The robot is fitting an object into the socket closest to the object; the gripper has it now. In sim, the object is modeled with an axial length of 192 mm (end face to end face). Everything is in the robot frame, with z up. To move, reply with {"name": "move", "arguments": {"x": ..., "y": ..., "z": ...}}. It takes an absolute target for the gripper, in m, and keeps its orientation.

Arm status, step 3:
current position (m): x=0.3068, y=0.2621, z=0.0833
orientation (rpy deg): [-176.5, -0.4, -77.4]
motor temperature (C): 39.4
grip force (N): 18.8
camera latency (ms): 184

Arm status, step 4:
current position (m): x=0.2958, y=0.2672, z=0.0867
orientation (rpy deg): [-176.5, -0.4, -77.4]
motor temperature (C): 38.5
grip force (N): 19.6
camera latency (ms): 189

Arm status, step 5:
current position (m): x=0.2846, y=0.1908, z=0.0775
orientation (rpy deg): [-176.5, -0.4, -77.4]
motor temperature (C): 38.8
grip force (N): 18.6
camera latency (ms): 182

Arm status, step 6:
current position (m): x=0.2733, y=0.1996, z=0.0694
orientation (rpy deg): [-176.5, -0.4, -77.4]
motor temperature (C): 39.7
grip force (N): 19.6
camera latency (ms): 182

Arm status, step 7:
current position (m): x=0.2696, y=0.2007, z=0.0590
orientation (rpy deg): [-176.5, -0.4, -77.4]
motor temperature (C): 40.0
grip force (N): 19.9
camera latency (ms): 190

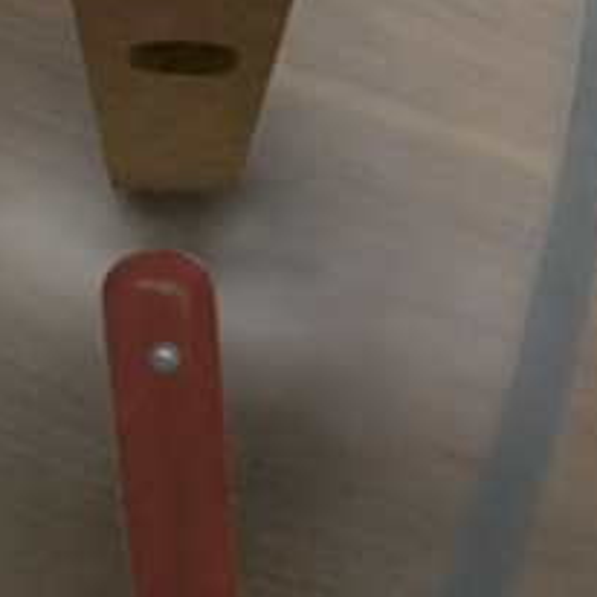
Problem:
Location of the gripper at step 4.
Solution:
x=0.2958, y=0.2672, z=0.0867
